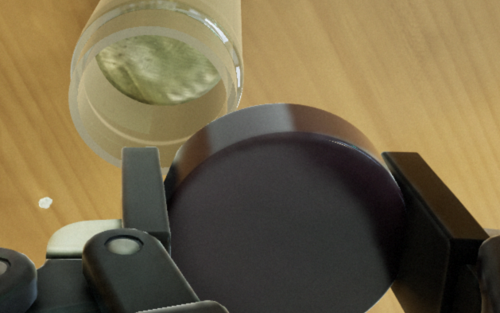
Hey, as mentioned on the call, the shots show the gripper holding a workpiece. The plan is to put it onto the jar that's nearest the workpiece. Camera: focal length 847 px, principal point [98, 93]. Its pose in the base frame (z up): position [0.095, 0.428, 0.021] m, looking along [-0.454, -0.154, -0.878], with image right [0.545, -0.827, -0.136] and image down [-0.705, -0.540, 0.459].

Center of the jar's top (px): [151, 103]
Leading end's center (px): [271, 209]
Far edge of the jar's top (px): [150, 175]
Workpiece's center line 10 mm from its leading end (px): [281, 239]
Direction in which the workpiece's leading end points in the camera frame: [0.02, -0.41, 0.91]
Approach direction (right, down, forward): [0.14, -0.46, 0.88]
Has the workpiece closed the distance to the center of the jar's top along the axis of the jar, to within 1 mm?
No
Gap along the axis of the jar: 35.9 mm
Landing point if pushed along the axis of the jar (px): [265, 116]
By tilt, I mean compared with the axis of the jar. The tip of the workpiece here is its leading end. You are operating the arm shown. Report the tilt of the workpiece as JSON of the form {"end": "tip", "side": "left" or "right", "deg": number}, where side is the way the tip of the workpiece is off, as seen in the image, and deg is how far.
{"end": "tip", "side": "left", "deg": 7}
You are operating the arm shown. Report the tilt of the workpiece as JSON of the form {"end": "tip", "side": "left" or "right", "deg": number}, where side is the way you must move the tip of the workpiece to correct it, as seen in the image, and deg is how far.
{"end": "tip", "side": "right", "deg": 7}
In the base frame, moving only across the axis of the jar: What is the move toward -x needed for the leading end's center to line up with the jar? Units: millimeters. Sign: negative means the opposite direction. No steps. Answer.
13.0
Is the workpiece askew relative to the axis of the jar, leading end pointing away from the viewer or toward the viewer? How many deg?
3° away
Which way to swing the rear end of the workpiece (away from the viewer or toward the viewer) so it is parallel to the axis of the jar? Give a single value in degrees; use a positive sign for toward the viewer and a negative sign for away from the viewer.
-3
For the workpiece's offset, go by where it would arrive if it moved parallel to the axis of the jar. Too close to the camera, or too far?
Too far.
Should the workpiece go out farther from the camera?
No
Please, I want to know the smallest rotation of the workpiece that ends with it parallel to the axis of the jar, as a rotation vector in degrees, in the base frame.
[-4, -6, 0]
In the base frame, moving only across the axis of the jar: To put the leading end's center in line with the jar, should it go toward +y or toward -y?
+y
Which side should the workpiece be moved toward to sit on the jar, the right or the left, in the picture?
left
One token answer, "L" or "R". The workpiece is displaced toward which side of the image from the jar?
R
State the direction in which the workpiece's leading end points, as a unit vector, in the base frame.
[-0.11, 0.07, -0.99]
